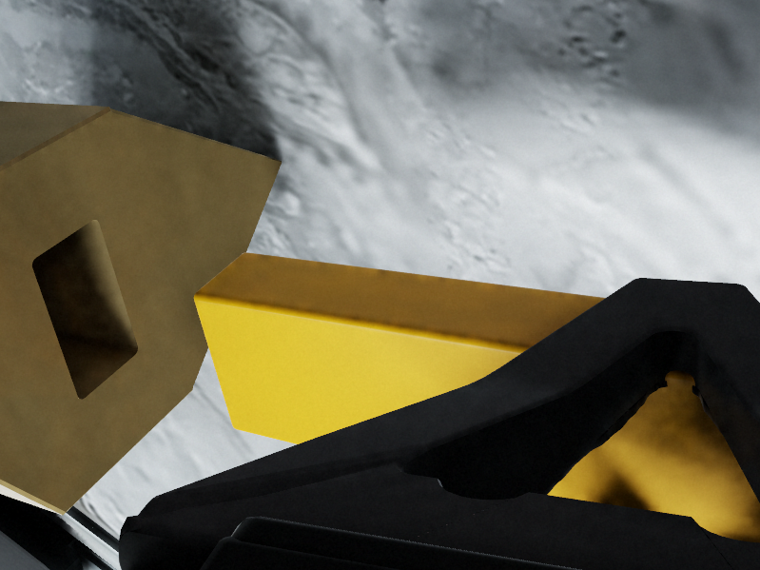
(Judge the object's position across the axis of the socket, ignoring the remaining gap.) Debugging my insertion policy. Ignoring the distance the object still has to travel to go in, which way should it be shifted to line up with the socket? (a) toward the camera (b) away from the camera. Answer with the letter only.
a

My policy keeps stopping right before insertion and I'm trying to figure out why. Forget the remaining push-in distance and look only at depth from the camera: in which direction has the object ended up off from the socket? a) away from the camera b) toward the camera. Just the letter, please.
a
